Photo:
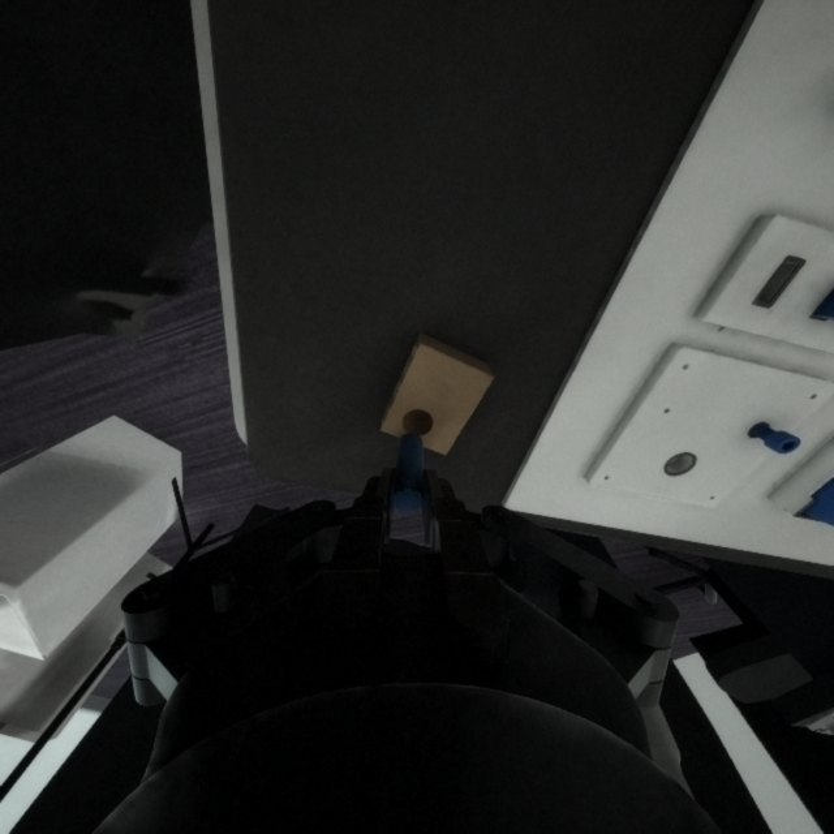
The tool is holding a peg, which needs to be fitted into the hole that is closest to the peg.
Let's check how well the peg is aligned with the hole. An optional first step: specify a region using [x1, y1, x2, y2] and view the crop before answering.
[340, 380, 480, 520]
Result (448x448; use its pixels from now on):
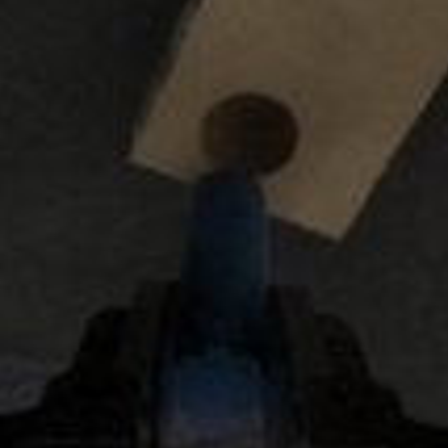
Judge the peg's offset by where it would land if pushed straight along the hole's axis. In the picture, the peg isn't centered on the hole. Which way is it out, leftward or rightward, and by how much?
Leftward, 3.8 mm
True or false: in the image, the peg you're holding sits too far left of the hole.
True
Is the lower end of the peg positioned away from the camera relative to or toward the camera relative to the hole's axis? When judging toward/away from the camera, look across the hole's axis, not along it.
Away
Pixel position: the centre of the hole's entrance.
(248,136)
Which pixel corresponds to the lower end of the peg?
(227,199)
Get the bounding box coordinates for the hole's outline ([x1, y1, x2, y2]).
[199, 92, 298, 178]
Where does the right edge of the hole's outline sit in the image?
(299,139)
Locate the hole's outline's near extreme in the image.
(251,92)
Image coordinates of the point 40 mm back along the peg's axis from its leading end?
(219,342)
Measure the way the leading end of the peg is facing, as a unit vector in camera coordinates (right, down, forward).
[0.01, -0.52, 0.86]
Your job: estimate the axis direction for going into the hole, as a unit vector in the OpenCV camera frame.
[0.02, -0.49, 0.87]
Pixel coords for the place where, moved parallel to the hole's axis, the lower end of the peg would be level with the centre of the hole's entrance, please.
(227,186)
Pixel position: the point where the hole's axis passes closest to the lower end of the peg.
(248,149)
